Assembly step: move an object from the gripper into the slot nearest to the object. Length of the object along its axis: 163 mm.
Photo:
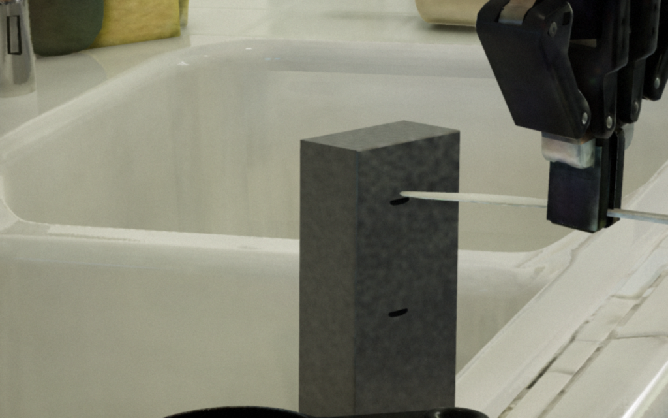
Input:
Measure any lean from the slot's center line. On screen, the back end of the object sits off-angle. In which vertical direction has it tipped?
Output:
Up
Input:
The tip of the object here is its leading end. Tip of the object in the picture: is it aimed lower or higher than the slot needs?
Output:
lower
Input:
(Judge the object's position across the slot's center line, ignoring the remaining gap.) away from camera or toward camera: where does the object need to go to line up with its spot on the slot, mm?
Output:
away from camera, 4 mm
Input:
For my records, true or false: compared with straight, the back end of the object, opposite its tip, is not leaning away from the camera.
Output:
False
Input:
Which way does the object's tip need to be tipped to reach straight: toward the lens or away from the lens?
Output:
Away from the lens, by 10°.
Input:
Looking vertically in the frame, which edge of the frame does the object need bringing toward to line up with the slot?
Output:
The bottom edge
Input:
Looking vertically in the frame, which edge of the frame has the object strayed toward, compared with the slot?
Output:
The top edge
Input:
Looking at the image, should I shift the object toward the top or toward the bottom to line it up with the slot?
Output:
Shift it toward the bottom of the image.
